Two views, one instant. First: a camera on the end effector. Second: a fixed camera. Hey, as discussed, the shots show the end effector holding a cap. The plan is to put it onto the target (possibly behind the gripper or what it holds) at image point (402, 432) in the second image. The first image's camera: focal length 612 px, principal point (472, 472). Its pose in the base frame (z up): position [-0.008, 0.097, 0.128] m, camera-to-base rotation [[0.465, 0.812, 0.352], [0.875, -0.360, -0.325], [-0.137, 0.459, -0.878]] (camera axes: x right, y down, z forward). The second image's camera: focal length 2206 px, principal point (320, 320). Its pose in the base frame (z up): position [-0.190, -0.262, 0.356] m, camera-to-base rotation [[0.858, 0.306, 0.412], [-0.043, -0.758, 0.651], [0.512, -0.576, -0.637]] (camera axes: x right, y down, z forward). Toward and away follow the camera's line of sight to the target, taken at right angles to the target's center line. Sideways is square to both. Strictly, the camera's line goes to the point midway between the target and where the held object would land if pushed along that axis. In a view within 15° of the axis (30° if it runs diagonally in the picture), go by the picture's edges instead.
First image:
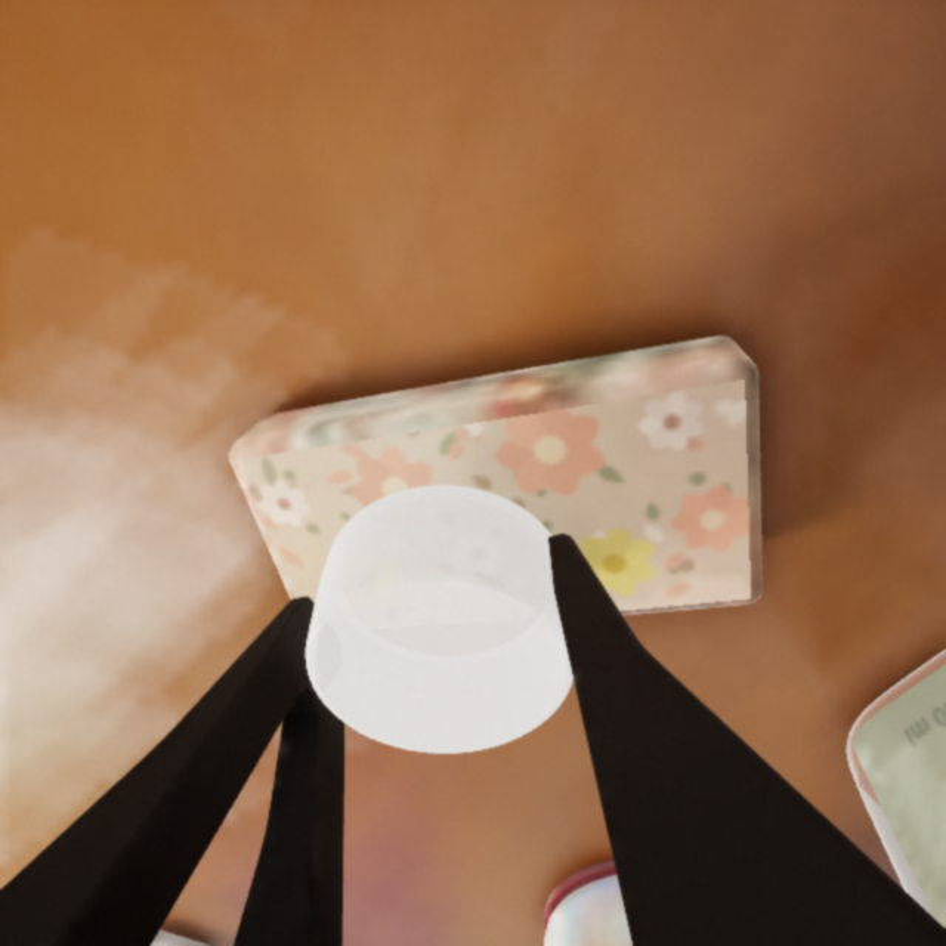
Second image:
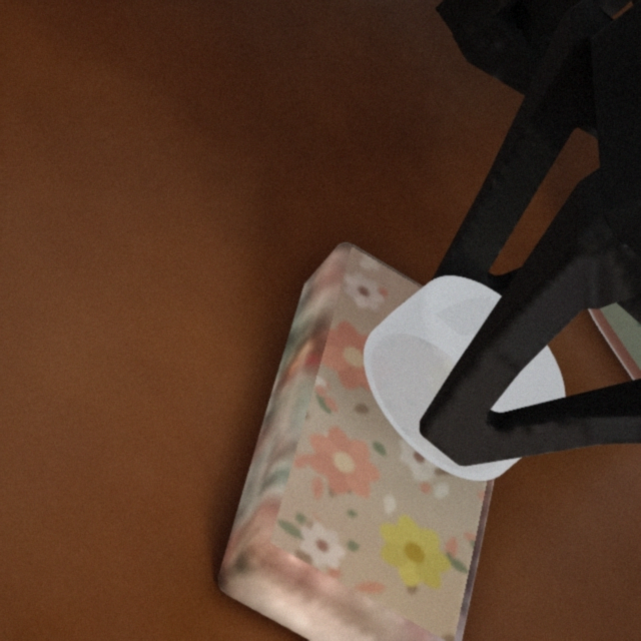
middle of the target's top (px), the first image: (493, 530)
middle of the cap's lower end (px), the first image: (446, 583)
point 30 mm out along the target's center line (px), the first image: (473, 627)
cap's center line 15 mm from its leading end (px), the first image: (442, 646)
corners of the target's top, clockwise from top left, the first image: (226, 455), (753, 366), (761, 605), (311, 644)
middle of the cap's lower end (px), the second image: (437, 401)
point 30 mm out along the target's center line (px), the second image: (473, 360)
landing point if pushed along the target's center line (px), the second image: (392, 447)
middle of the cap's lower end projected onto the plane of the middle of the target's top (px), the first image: (462, 527)
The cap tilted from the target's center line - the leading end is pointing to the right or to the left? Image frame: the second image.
left
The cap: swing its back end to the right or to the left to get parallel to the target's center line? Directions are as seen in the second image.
left
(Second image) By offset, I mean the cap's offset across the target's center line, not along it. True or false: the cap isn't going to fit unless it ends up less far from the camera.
False
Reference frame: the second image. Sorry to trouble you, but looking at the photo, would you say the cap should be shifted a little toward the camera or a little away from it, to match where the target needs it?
away
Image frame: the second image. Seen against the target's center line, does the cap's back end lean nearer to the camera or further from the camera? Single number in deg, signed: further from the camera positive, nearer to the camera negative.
+8
